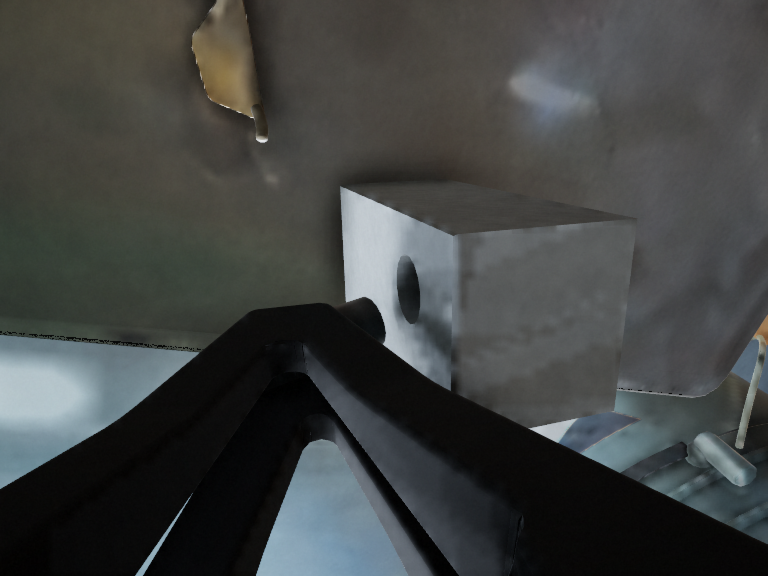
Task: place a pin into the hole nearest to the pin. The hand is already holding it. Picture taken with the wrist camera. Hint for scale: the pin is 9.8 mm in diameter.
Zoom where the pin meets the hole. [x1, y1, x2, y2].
[290, 180, 520, 410]
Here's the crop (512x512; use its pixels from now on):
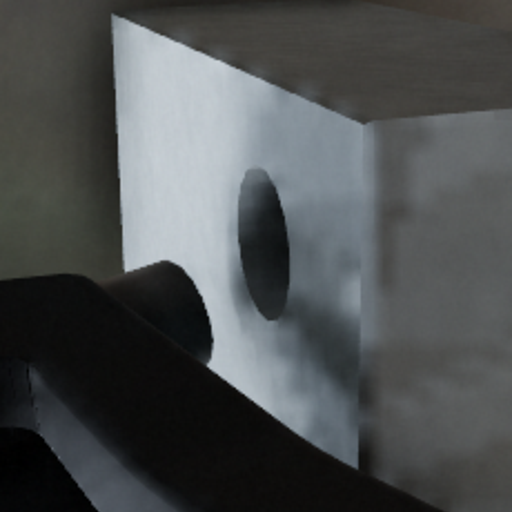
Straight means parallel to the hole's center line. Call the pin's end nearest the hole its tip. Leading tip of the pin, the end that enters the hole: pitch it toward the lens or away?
Toward the lens
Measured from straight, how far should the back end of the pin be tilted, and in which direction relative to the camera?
10°, away from the camera
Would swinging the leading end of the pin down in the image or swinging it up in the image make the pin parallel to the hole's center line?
down
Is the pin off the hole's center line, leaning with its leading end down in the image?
no
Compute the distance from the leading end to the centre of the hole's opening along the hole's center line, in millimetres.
4.9
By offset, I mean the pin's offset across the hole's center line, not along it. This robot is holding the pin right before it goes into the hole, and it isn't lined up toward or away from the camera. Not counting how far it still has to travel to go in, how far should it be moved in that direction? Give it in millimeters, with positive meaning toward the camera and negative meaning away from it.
+7.5 mm
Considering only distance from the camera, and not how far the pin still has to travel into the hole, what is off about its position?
It is too far from the camera
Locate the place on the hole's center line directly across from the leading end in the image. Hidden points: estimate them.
(202, 250)
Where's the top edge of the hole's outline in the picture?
(252, 164)
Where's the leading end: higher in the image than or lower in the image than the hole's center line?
lower
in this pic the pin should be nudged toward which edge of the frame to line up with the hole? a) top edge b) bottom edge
a
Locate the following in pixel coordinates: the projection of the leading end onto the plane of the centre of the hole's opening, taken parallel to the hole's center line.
(242, 306)
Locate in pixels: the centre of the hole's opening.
(262, 243)
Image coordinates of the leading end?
(186, 313)
